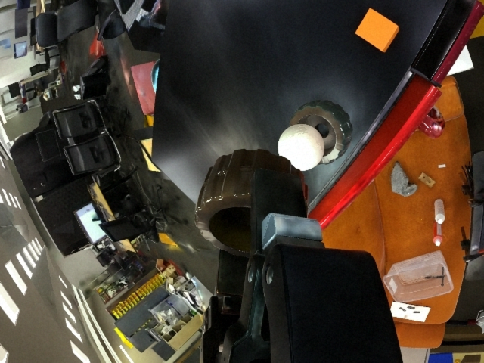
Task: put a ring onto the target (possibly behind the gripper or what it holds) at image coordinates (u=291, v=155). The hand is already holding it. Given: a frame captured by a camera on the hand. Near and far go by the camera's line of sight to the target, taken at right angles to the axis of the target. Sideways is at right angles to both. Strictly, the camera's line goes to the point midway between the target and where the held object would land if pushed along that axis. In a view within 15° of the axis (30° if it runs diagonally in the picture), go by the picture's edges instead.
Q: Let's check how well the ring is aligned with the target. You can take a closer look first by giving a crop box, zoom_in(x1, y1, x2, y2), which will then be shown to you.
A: zoom_in(170, 100, 330, 260)
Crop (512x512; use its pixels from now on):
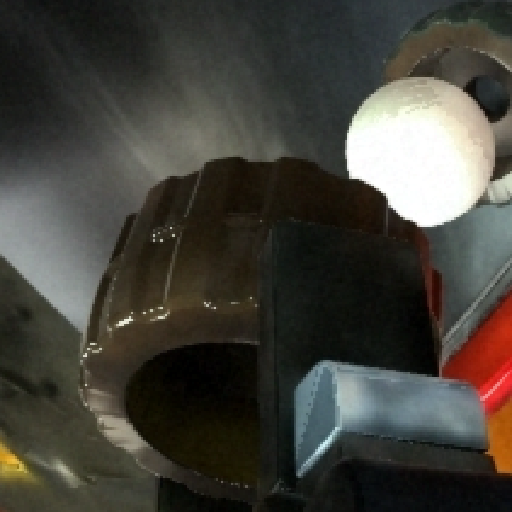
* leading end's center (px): (276, 286)
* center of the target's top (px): (389, 177)
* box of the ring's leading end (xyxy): [117, 152, 442, 387]
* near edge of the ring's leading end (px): (382, 187)
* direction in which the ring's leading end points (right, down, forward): [0.18, -0.68, 0.71]
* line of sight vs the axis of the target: 33°
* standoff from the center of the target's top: 46.6 mm
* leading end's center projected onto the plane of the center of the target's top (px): (384, 195)
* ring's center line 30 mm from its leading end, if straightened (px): (175, 371)
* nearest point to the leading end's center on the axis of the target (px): (281, 266)
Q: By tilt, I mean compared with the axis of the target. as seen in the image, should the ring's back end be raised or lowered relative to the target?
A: it should be raised.
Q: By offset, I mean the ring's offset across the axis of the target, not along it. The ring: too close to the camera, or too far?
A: Too far
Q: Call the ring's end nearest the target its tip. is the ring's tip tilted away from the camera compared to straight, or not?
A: yes
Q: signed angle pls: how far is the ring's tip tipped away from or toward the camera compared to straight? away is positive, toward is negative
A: +7°
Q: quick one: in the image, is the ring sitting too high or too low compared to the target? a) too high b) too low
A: b
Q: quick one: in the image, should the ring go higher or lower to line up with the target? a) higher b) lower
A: a
